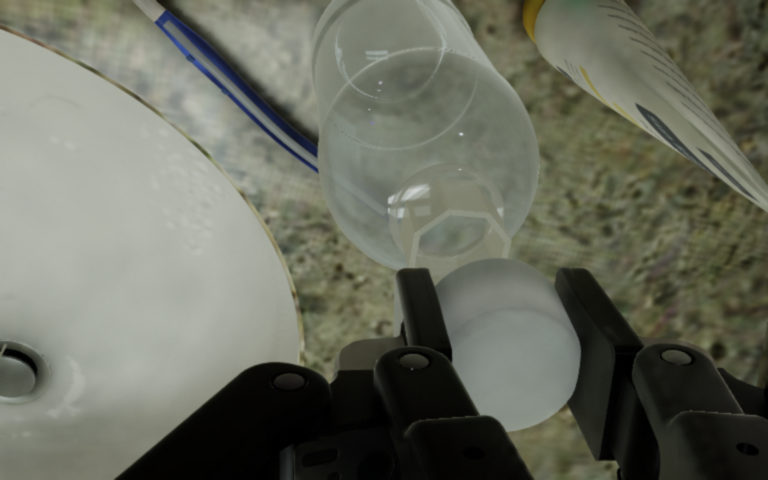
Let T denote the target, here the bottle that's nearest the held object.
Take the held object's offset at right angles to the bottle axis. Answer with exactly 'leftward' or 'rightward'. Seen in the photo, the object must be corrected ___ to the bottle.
leftward
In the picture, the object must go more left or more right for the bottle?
More left
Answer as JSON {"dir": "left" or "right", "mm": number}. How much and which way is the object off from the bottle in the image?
{"dir": "right", "mm": 1.8}
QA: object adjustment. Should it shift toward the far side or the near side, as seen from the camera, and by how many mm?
Near side, 4.4 mm
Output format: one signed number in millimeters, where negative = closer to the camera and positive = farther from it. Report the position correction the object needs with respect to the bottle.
-4.4
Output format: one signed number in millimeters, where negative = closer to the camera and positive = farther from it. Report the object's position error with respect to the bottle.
4.4
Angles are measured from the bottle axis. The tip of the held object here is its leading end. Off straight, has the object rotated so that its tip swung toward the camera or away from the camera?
Away from the camera
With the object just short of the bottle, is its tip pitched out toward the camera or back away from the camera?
Back away from the camera
